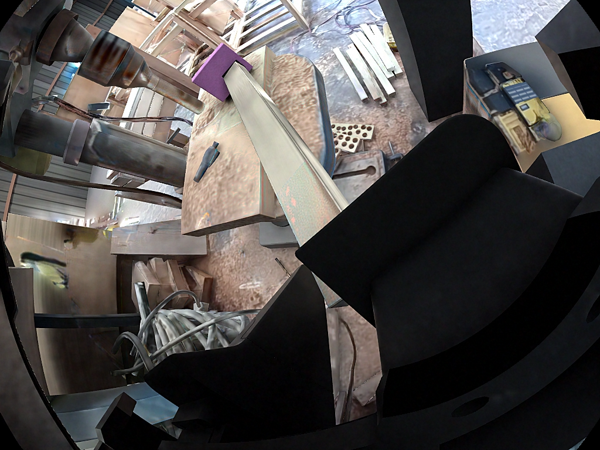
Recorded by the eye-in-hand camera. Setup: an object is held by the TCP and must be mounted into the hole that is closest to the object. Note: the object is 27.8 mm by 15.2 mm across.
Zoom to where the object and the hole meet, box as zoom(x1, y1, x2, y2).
zoom(200, 0, 300, 100)
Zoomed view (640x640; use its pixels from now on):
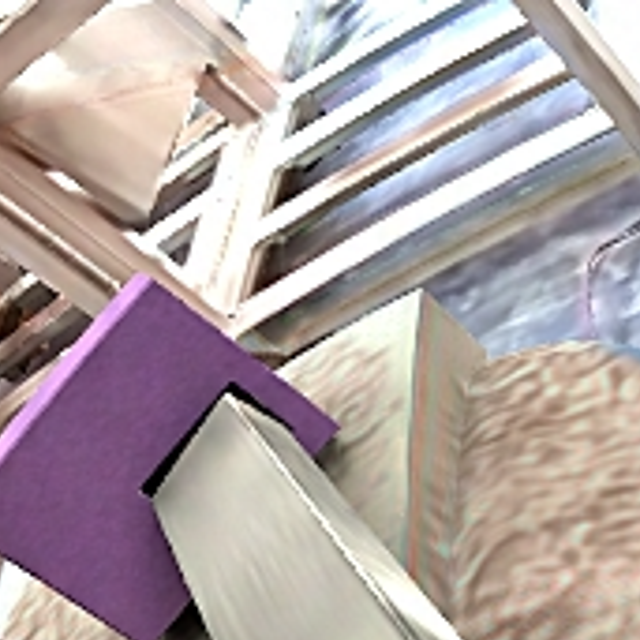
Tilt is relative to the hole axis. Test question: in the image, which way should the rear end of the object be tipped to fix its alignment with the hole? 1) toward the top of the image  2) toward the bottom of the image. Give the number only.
1
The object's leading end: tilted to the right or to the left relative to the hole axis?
right
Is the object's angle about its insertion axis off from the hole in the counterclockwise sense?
Yes.
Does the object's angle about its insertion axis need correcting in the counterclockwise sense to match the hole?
No.
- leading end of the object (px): (216, 463)
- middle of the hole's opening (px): (215, 459)
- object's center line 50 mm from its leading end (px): (257, 528)
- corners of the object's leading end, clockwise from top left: (225, 391), (284, 426), (208, 533), (148, 501)
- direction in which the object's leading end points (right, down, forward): [-0.37, -0.74, 0.56]
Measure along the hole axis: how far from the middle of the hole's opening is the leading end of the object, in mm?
Can't tell exactly when looking along the axis: probably 0 to 33 mm. A side view would help.
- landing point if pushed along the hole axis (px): (214, 460)
